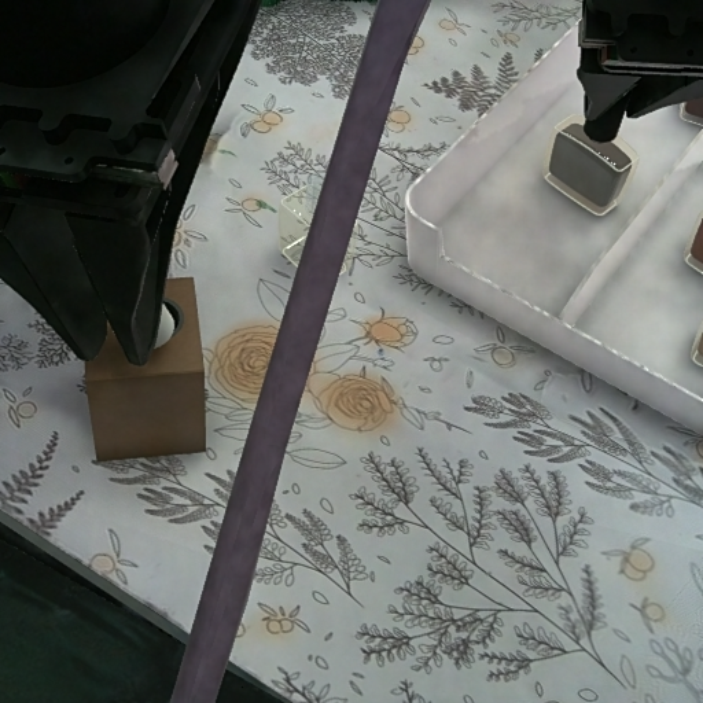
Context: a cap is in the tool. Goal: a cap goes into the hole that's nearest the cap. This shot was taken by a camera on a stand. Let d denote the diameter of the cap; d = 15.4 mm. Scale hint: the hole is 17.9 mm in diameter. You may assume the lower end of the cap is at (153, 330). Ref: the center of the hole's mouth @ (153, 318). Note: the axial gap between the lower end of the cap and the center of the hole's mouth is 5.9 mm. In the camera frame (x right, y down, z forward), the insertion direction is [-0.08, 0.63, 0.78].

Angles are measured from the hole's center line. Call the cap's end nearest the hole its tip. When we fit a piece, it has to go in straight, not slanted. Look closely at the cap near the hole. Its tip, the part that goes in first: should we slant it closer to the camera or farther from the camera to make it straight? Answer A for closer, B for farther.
A
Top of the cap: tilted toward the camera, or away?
Toward
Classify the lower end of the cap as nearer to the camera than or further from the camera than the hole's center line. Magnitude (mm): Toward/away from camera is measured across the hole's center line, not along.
10 mm nearer
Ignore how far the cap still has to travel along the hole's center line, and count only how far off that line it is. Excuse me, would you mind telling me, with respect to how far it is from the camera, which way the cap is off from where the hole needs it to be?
Too near the camera
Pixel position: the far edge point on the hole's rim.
(152, 299)
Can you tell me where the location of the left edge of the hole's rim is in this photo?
(127, 320)
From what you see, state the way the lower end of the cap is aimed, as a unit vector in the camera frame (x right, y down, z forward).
[0.19, 0.47, 0.86]
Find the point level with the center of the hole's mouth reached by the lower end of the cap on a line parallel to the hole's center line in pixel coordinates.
(154, 341)
